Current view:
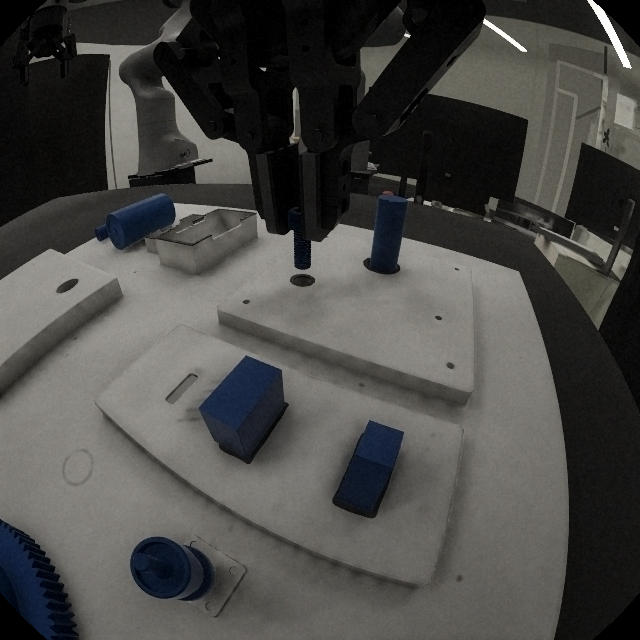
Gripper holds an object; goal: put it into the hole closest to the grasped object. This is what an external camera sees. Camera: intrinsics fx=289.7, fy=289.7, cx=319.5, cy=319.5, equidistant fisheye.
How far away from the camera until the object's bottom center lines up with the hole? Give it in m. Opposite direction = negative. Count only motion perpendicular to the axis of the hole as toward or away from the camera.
0.0039
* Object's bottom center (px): (302, 266)
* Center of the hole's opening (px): (302, 279)
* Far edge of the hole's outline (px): (302, 275)
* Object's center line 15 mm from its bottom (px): (302, 237)
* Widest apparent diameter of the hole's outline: 17 px
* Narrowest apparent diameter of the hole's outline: 9 px
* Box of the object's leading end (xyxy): [294, 262, 310, 270]
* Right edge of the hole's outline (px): (311, 280)
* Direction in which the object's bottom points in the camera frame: [-0.02, 0.78, 0.62]
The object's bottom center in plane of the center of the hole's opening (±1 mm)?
No
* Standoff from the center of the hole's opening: 0.0098 m
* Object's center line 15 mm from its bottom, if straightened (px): (303, 237)
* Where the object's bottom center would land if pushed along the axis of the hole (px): (302, 283)
